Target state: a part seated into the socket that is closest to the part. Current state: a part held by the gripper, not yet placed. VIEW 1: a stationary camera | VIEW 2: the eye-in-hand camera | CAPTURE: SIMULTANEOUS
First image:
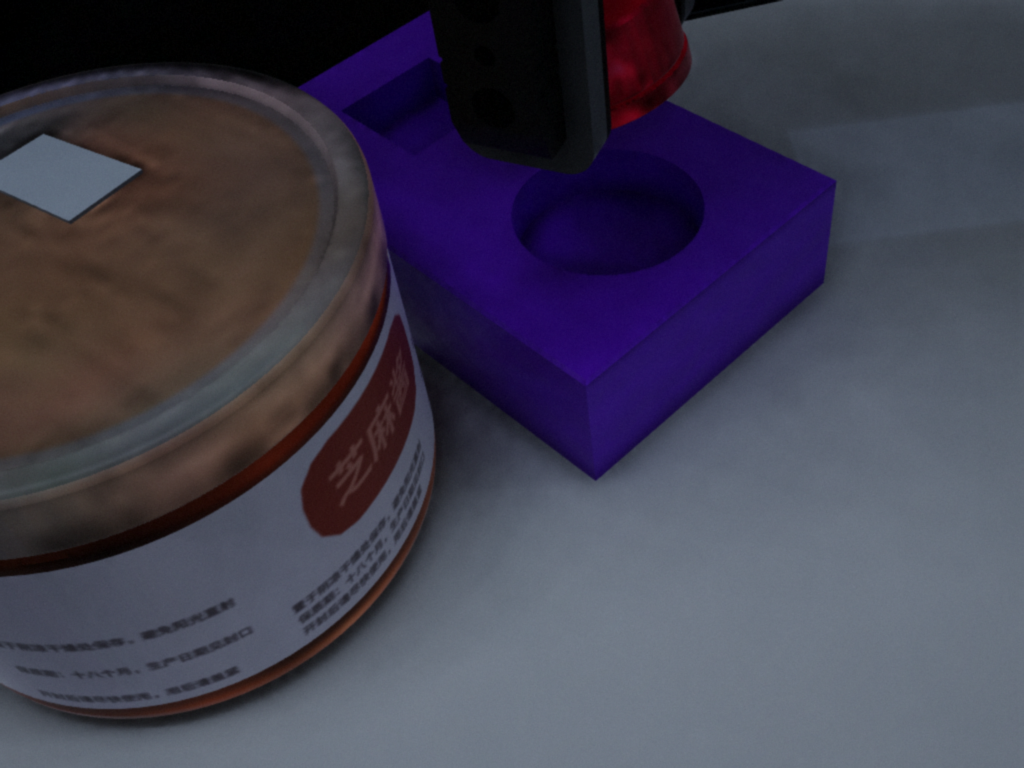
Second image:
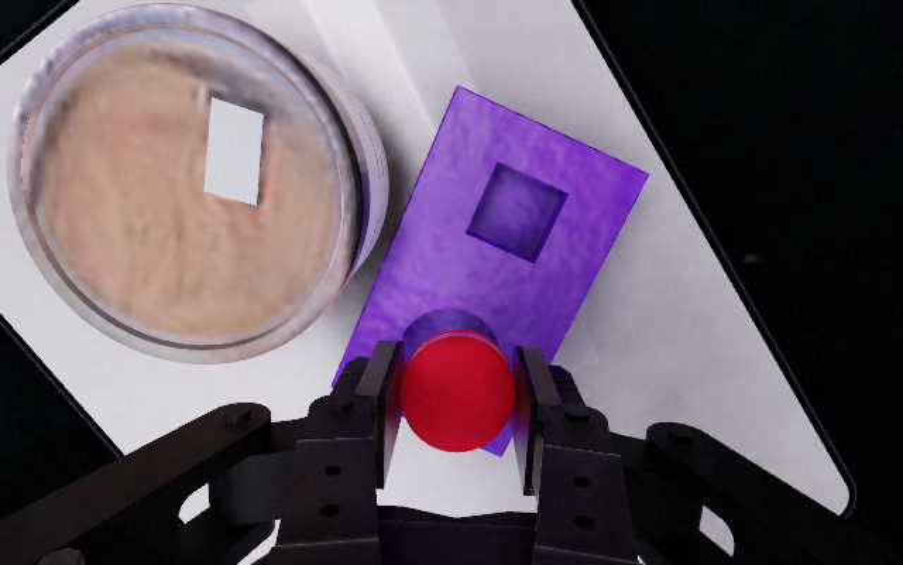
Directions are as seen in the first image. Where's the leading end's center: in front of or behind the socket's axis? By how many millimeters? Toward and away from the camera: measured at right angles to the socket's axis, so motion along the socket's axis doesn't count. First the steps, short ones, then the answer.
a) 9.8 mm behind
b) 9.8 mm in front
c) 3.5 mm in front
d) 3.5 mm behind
The first image: leading end at [597, 84], socket at [606, 208]
The second image: leading end at [457, 384], socket at [448, 358]
Let g be the gap along the axis, d the offset away from the first image's camera, and s the offset to the right in the first image
s ≈ -0.1 mm
In the first image it looks 19.5 mm out along the axis: 0.77 g + 0.64 d = 19.5
In the second image it looks 3.1 mm across the axis (right is positive): 0.89 d + 0.46 s = 3.1
Solving: g = 22.4 mm, d = 3.5 mm
Final answer: d
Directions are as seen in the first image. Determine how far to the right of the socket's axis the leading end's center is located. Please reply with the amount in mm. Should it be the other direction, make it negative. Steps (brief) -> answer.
Leading end at [597, 84], socket at [606, 208]
Gap along the axis ≈ 22.4 mm
Pushed straight in, it lands at [605, 195]
Its miss has a component of 0.6 px to the left
Scale that way ≈ 5.85 px/mm
Offset = 0.6 / 5.85 = 0.1 mm
Final answer: -0.1
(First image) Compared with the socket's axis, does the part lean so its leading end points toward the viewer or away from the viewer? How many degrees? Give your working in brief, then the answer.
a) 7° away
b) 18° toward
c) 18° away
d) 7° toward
If it were straight, the part would be seen about 56° from end-on
It's seen about 63° from end-on
Its tail end leans 63 - 56 = 7° away from the viewer, so its leading end points toward the viewer
Final answer: d
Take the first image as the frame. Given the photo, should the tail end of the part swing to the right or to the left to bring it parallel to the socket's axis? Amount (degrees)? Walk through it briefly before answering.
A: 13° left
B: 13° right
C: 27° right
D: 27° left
Leading end at [597, 84]
10 mm back along its center line: [578, 26]
If it were straight, that would be at [593, 27]
The difference has a component of 14.6 px to the left
At about 6.64 px/mm, that's 14.6 / 6.64 = 2.2 mm
Its tail end leans asin(2.2 / 10) = 13° that way, so its leading end points to the right
Final answer: B
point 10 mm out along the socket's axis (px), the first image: [603, 161]
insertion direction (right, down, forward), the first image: [0.12, 0.65, 0.75]
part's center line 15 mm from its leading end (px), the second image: [456, 395]
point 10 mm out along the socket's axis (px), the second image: [447, 371]
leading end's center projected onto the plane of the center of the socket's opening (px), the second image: [458, 354]
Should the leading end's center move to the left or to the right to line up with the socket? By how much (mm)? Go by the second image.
left, 3.2 mm
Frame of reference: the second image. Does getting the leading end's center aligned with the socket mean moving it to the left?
yes
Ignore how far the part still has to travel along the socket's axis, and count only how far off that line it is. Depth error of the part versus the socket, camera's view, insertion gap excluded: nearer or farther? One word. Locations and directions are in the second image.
nearer
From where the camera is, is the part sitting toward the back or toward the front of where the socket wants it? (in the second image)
front
